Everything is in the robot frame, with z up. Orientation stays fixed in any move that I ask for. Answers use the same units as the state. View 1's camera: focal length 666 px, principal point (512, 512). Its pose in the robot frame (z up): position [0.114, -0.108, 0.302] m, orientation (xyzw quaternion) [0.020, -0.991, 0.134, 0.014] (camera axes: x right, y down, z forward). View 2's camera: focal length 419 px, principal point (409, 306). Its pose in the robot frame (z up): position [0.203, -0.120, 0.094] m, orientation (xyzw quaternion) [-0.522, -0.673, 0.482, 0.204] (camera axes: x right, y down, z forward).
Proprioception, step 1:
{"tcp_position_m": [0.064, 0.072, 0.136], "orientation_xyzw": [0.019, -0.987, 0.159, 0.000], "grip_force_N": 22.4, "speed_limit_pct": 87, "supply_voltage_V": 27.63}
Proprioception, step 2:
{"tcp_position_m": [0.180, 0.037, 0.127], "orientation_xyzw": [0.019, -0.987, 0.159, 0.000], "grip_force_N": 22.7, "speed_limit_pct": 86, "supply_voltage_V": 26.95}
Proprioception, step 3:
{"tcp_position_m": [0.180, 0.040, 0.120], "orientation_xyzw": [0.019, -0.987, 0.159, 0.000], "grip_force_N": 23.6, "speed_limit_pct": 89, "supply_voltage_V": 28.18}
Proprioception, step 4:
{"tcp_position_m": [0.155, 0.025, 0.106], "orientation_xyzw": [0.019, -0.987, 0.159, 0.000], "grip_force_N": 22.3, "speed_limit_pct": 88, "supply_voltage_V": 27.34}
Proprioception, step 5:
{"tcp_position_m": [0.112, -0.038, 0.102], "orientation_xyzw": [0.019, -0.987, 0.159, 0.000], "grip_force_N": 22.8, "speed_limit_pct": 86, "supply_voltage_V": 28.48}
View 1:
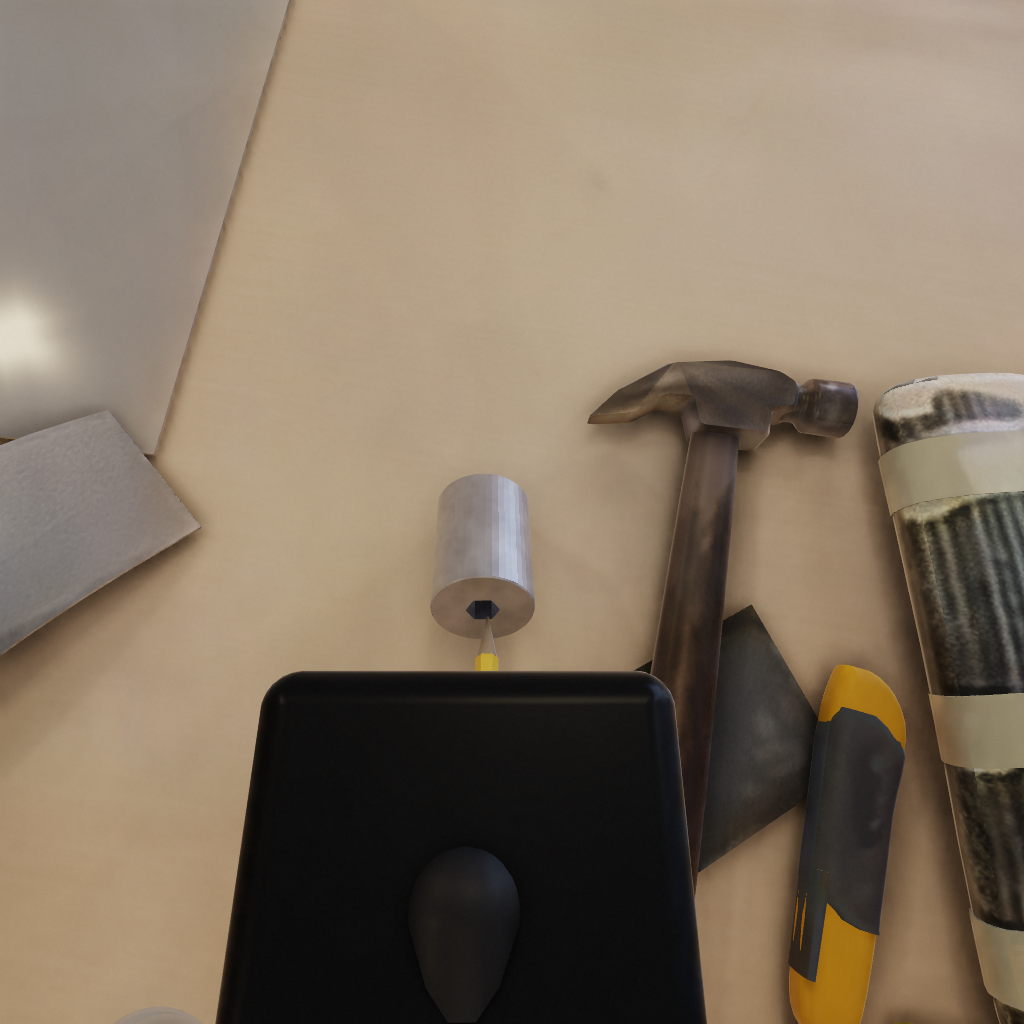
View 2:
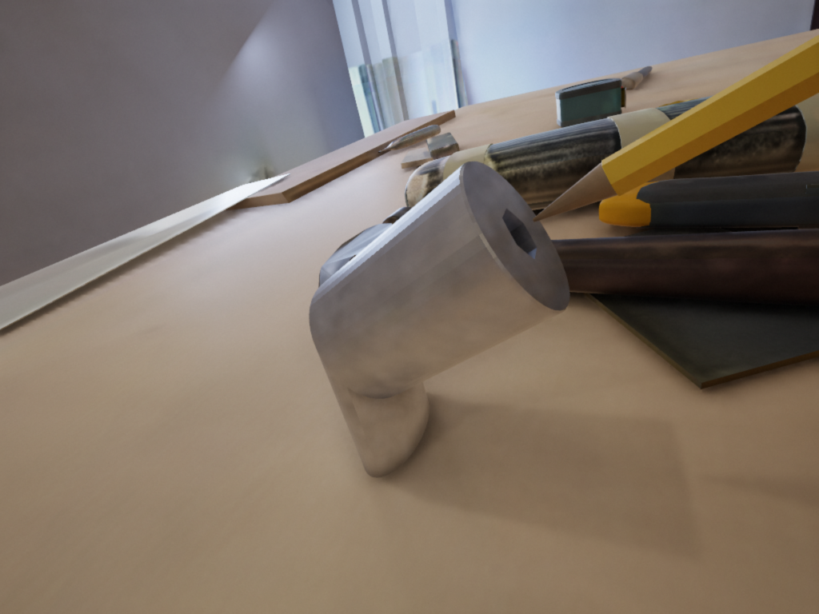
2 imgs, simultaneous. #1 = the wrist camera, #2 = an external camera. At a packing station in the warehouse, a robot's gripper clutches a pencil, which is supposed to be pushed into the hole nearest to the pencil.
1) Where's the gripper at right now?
[0.112, -0.038, 0.102]
